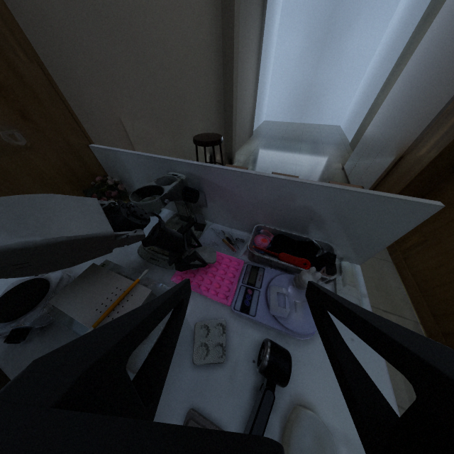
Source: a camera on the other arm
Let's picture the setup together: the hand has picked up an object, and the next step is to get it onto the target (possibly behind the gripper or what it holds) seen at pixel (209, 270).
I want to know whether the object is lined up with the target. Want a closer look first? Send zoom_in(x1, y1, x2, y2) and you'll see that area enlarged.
zoom_in(130, 190, 270, 330)
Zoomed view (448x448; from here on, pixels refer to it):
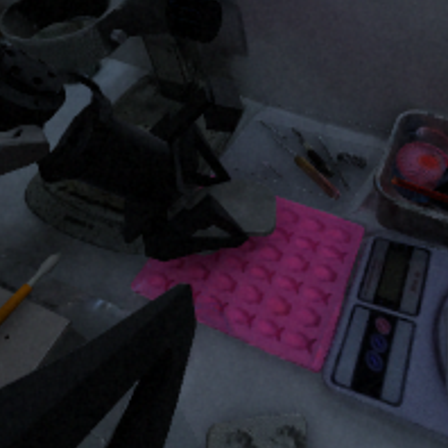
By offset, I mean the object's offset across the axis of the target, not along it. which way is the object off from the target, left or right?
left
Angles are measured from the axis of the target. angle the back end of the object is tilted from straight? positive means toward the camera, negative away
-9°
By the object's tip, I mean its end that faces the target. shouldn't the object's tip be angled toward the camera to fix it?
no
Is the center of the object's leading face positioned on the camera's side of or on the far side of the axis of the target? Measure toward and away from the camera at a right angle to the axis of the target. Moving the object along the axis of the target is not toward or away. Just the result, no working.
Far side
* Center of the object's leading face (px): (230, 217)
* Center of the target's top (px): (254, 256)
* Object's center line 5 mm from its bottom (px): (229, 213)
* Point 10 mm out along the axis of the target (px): (253, 252)
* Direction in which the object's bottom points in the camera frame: [0.07, 0.77, 0.63]
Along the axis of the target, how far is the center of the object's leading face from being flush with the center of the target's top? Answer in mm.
Can't tell exactly from this far: roughly 0 to 46 mm. A closer look would settle it.
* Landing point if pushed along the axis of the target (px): (234, 230)
